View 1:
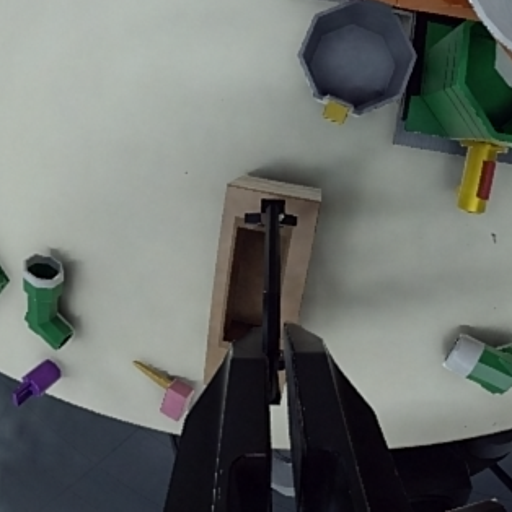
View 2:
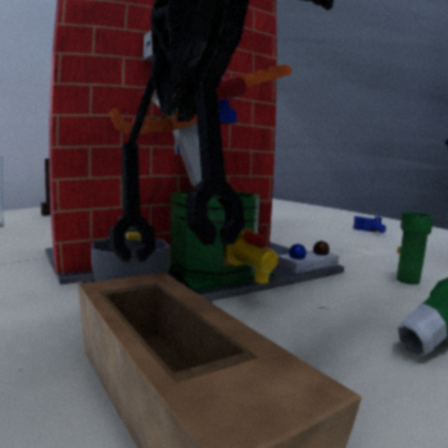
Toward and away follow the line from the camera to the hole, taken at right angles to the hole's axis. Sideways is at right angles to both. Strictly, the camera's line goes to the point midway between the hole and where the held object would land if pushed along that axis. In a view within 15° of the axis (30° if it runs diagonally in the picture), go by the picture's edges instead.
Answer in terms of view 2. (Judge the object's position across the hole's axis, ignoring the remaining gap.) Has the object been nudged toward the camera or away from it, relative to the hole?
Away from it
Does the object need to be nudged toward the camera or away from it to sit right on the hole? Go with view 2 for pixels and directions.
Toward it
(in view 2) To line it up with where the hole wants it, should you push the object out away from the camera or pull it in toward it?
Pull in
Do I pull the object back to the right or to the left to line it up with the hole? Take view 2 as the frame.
left
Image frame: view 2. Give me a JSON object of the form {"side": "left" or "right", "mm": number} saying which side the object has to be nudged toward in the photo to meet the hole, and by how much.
{"side": "left", "mm": 2.3}
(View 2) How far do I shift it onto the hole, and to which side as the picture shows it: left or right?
2.3 mm to the left
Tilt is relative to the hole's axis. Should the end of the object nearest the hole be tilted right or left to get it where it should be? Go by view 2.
left
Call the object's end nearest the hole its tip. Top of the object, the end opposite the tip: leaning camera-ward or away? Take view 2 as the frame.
Away
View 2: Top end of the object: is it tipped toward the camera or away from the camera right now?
away
